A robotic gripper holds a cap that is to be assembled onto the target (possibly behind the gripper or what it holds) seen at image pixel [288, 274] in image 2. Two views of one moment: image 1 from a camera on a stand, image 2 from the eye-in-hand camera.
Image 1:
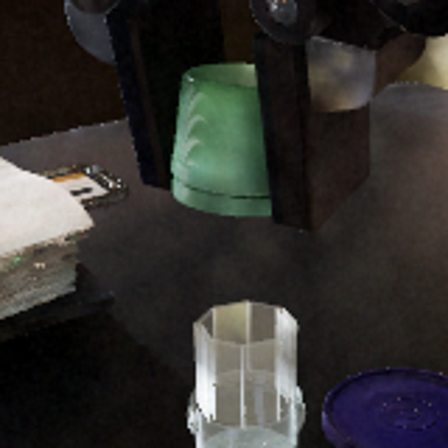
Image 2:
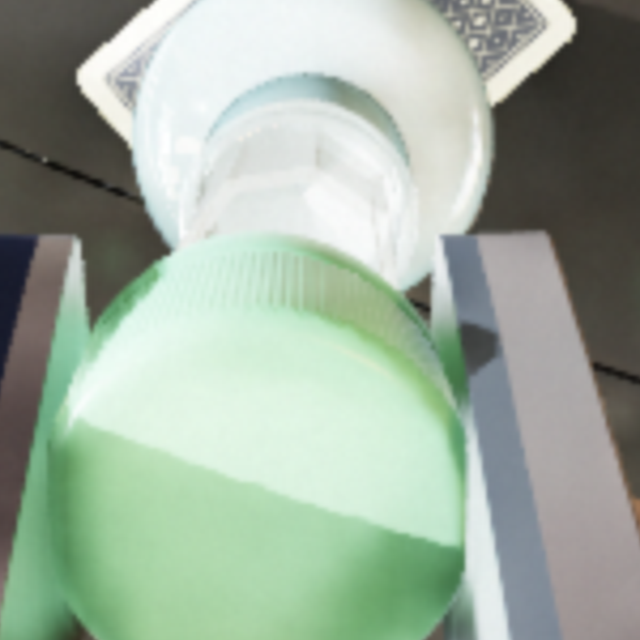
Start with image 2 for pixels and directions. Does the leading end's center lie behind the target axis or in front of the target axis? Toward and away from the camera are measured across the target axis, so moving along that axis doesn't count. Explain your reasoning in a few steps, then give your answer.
Image 2: leading end at [261, 399], target at [288, 274]
Image 1: leading end at [240, 194], target at [245, 323]
Let g be the gap along the axis, d the offset away from image 2's camera, and s the offset to the right in image 2
s ≈ -0.3 mm
In image 2 it looks 9.2 mm out along the axis: 0.28 g + 0.96 d = 9.2
In image 1 it looks 24.0 mm out along the axis: 0.89 g - 0.33 d - 0.33 s = 24.0
Solving: g = 27.4 mm, d = 1.6 mm
=> Behind
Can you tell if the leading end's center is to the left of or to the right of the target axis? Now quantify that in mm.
Left, 0.3 mm
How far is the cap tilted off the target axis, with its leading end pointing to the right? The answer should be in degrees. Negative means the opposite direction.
-3
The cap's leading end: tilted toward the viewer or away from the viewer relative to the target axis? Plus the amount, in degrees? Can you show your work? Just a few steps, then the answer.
If it were straight, the cap would be seen about 22° from end-on
It's seen about 18° from end-on
Its rear end leans 22 - 18 = 4° toward the viewer, so its leading end points away from the viewer
=> Away, 4 degrees
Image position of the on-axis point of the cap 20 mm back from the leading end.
[259, 508]
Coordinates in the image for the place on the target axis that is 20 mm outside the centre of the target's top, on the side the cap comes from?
[275, 345]
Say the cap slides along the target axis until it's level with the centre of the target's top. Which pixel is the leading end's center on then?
[282, 289]
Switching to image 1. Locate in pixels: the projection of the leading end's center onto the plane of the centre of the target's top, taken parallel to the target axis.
[239, 325]
